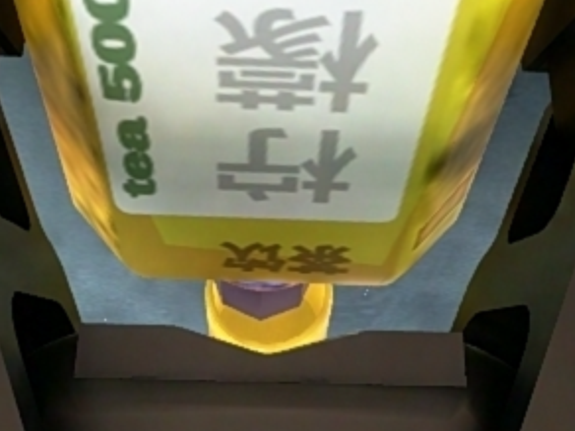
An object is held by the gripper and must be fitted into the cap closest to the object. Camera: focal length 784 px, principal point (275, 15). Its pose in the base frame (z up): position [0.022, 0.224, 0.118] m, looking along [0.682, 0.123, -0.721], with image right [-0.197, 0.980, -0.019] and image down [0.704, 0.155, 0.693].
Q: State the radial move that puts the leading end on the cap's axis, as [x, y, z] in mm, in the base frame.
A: [-0.3, 1.7, 2.4]

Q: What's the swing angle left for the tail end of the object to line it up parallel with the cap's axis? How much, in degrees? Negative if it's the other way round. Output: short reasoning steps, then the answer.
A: Leading end at (262, 268)
50 mm back along its center line: (267, 143)
If it were straight, that would be at (264, 133)
The difference has a component of 3.9 px right
At about 5.43 px/mm, that's 3.9 / 5.43 = 0.7 mm
Its tail end leans asin(0.7 / 50) = 1° that way, so its leading end points left
Final answer: 1

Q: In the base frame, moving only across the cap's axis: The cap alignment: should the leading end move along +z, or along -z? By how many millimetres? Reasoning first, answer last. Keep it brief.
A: Move right ≈ 1.7 mm, along [-0.18, 0.98, -0.01]
Move farther from the camera ≈ -2.4 mm, along [0.00, -0.01, -1.00]
z: 1.7 × -0.01 + -2.4 × -1.0 = 2.4 mm
Final answer: 2.4 mm +z

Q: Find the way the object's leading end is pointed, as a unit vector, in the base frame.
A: [0.99, 0.16, -0.04]

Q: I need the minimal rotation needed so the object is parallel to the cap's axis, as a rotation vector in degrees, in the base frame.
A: [0, -2, 1]

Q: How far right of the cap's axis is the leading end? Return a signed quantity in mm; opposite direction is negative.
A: -1.7

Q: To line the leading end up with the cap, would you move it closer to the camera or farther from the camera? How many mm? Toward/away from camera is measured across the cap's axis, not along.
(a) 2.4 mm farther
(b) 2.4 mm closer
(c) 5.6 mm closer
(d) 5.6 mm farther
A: b

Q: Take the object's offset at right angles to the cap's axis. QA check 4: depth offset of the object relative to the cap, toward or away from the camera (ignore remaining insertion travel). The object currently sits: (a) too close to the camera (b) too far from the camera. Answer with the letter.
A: b

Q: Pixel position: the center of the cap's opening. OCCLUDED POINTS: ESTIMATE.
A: (269, 287)

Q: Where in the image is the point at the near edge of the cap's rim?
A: (268, 343)

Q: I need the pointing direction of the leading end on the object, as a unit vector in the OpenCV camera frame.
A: [-0.03, 0.69, 0.72]

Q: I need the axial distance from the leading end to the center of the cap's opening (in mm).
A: 4.5

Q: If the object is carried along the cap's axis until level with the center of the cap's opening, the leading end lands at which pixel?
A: (262, 277)
